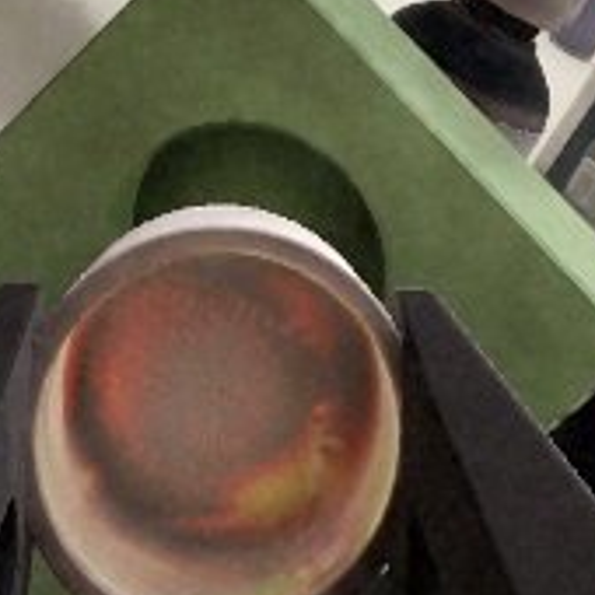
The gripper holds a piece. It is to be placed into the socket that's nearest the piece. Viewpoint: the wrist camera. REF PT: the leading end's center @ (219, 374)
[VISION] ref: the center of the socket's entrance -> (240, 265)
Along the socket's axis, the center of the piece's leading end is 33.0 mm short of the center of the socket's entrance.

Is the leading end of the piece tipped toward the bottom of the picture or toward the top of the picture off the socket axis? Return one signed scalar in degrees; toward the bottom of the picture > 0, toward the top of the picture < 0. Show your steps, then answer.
Leading end at (219, 374)
10 mm back along its center line: (218, 412)
If it were straight, that would be at (183, 428)
The difference has a component of 17.1 px toward the top of the picture
At about 13.18 px/mm, that's 17.1 / 13.18 = 1.3 mm
Its back end leans asin(1.3 / 10) = 7° that way, so its leading end points toward the bottom of the picture
Answer: 7
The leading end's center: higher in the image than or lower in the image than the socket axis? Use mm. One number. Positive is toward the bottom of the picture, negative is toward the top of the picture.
-2.3
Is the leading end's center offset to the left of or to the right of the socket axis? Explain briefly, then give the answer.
Leading end at (219, 374), socket at (240, 265)
Gap along the axis ≈ 33.0 mm
Pushed straight in, it lands at (304, 249)
Its miss has a component of 63.4 px to the right
Scale that way ≈ 9.2 px/mm
Offset = 63.4 / 9.2 = 6.9 mm
Answer: right
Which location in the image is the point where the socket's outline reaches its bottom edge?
(240, 409)
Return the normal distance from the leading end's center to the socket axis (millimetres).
7.3
